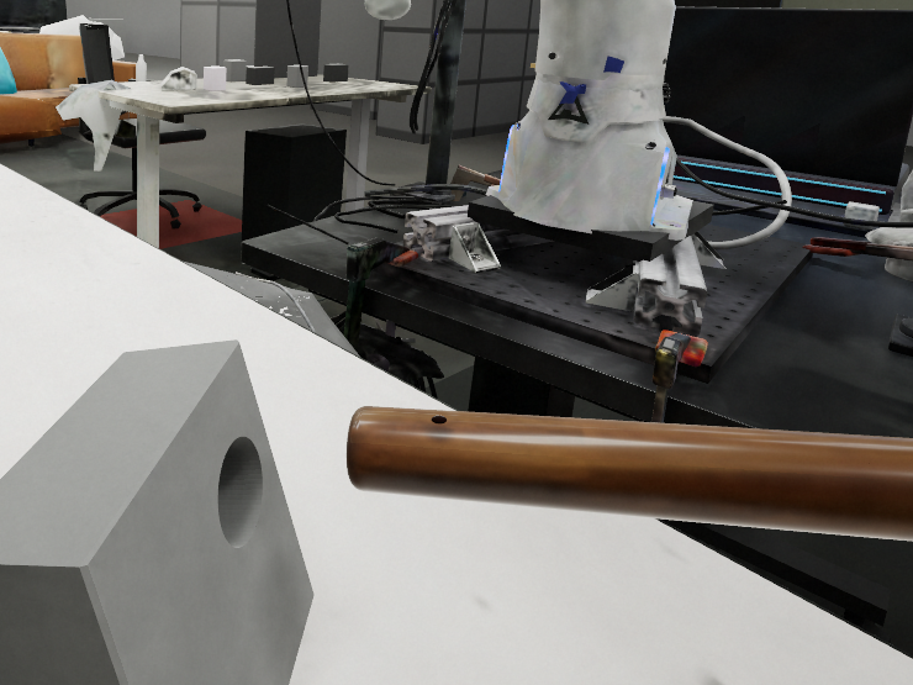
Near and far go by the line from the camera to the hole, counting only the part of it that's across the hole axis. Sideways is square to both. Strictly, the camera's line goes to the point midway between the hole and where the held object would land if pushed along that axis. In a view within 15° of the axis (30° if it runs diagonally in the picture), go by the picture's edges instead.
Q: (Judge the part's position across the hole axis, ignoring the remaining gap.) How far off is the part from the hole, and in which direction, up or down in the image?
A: 6.7 mm up
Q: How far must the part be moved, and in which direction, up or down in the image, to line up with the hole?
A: 6.7 mm down
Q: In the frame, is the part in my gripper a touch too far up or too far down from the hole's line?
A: up
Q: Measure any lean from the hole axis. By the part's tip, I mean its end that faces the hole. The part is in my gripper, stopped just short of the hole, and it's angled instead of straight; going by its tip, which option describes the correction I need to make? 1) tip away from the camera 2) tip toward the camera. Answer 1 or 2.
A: 1
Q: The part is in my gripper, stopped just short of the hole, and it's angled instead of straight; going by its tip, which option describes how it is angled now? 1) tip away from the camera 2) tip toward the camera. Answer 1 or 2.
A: 2
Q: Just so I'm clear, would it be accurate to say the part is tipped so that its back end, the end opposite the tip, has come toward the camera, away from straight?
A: No
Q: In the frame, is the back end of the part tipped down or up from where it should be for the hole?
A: down
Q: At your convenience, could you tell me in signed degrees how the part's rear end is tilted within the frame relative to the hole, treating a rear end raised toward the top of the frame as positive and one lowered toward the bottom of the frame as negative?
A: -6.3°
